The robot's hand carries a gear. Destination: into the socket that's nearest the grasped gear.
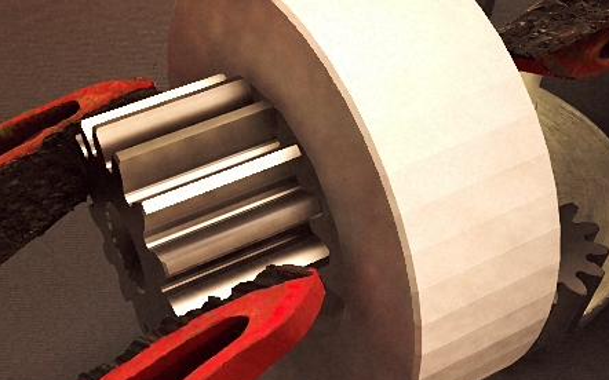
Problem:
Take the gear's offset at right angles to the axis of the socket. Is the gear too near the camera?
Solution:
Yes

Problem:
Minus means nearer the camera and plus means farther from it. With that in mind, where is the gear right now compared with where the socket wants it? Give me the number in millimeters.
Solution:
-2.3 mm

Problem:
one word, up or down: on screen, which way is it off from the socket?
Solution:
up

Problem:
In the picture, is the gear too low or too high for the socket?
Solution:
It's too high in the picture.

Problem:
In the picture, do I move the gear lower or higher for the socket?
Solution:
Move it lower in the picture.
